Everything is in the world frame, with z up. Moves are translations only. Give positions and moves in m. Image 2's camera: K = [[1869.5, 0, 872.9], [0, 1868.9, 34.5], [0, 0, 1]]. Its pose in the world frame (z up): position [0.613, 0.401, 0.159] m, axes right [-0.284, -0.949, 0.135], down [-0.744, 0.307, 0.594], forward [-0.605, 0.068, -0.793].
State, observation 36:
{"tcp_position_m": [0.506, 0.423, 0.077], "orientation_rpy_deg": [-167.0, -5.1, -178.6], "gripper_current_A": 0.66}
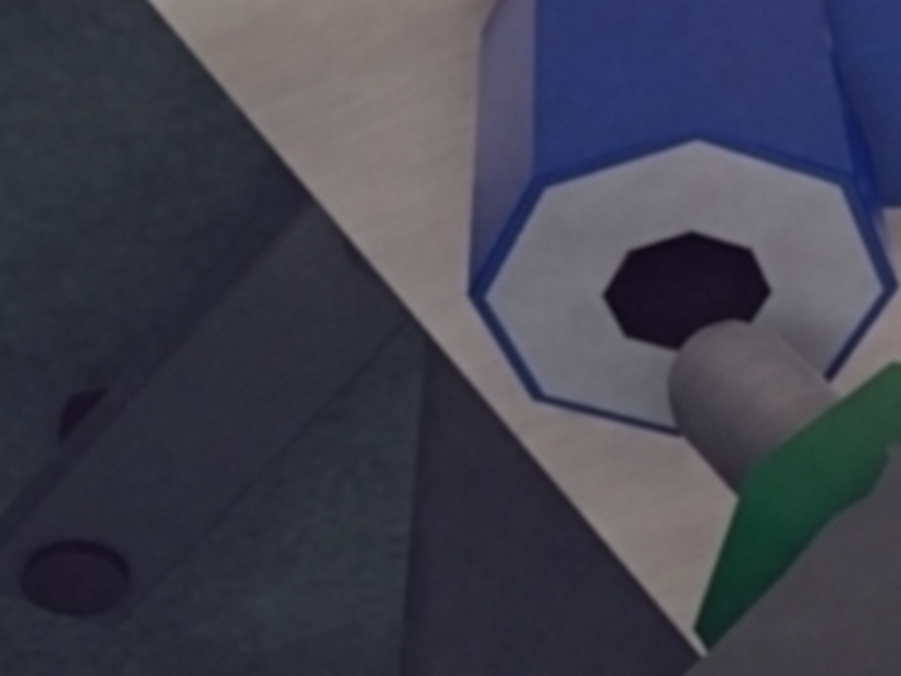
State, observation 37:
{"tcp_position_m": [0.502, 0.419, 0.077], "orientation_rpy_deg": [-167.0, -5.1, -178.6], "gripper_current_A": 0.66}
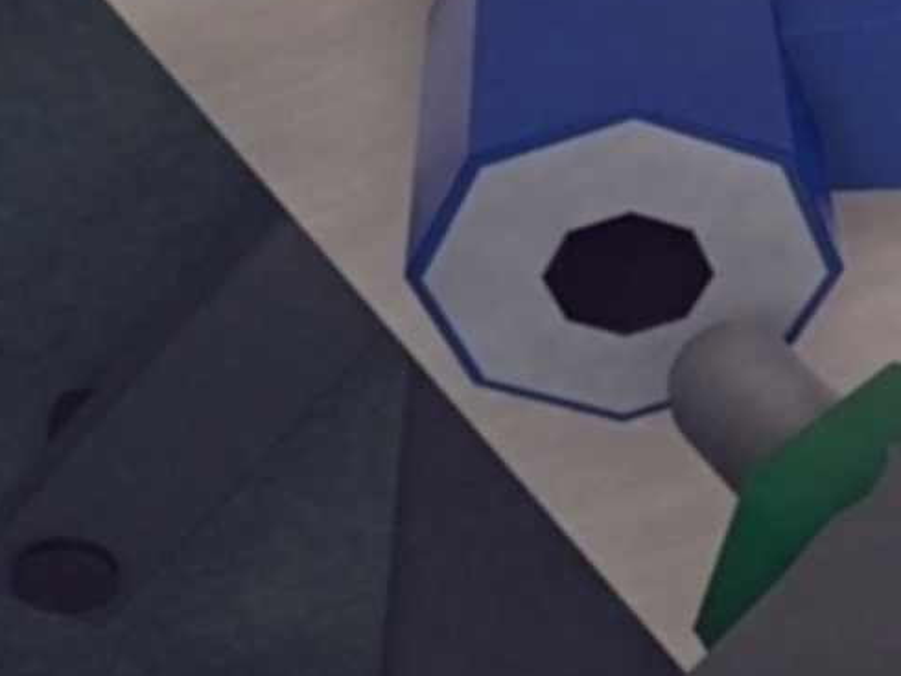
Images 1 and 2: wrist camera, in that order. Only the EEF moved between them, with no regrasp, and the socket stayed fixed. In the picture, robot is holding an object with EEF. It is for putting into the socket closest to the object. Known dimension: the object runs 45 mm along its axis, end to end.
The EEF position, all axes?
[0.502, 0.419, 0.077]

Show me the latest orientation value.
[-167.0, -5.1, -178.6]
